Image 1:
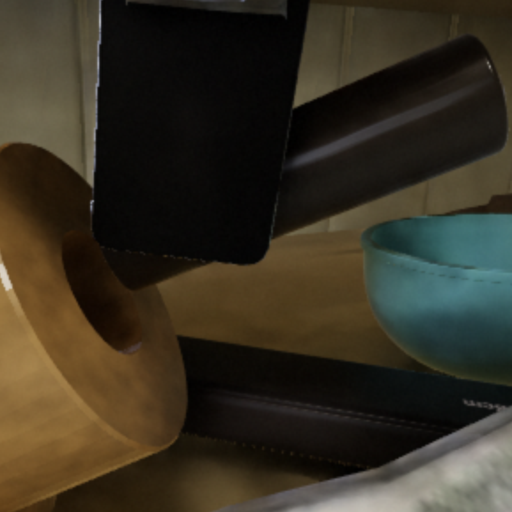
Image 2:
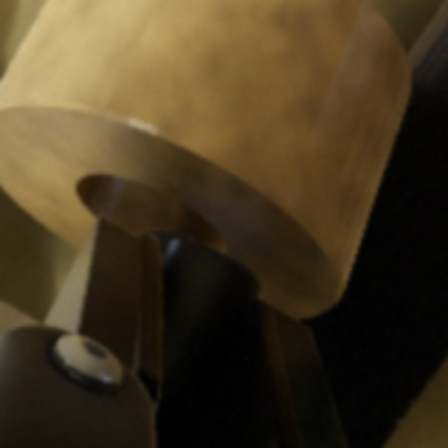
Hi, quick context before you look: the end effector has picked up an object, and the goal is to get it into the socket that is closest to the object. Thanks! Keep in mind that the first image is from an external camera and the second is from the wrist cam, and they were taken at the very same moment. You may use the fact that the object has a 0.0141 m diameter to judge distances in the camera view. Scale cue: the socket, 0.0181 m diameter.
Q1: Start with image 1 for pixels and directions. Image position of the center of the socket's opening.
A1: [104, 292]

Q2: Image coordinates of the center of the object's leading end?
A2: [110, 246]

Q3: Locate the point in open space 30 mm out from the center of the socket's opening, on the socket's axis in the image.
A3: [315, 180]

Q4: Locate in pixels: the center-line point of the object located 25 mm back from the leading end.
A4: [284, 175]

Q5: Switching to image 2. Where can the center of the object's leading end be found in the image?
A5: [204, 253]

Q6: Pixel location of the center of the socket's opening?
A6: [149, 220]

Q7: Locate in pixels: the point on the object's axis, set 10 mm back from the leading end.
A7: [167, 343]

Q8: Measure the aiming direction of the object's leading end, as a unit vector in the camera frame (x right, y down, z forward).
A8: [0.41, -0.80, 0.43]

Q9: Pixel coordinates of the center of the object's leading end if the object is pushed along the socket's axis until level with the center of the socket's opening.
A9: [210, 238]

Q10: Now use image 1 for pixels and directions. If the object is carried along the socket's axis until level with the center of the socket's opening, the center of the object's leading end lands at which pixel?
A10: [99, 252]

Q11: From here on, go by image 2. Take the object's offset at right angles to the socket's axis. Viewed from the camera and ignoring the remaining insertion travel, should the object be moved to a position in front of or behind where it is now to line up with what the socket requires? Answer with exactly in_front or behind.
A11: behind

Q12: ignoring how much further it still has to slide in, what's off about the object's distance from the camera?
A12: it's too close

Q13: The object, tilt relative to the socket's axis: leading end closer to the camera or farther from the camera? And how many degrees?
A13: 6.8° closer

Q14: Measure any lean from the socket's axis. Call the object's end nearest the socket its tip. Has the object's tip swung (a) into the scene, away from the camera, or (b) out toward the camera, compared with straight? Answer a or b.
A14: b
